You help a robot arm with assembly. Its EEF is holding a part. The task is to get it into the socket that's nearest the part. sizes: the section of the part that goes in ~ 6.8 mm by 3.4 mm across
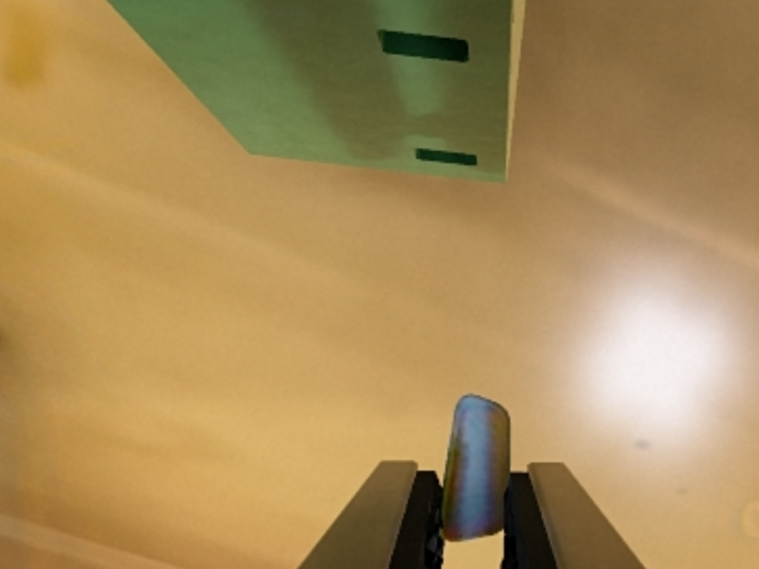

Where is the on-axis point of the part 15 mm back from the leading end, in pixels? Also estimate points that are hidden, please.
(467, 541)
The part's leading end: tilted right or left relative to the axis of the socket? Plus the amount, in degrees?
0 degrees
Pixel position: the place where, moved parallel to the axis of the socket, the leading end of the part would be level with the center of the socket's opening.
(518, 60)
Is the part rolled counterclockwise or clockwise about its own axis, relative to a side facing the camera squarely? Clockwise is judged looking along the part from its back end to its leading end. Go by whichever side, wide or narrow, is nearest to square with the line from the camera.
clockwise
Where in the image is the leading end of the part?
(483, 396)
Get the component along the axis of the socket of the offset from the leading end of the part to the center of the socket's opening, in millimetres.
31.4 mm
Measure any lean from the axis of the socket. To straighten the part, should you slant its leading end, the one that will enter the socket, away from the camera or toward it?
toward
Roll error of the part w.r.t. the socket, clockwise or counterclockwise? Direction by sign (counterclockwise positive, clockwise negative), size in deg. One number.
-8
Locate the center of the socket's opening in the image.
(424, 46)
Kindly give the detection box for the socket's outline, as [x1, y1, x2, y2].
[375, 29, 469, 63]
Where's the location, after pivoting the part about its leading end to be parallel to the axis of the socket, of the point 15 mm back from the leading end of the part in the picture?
(467, 539)
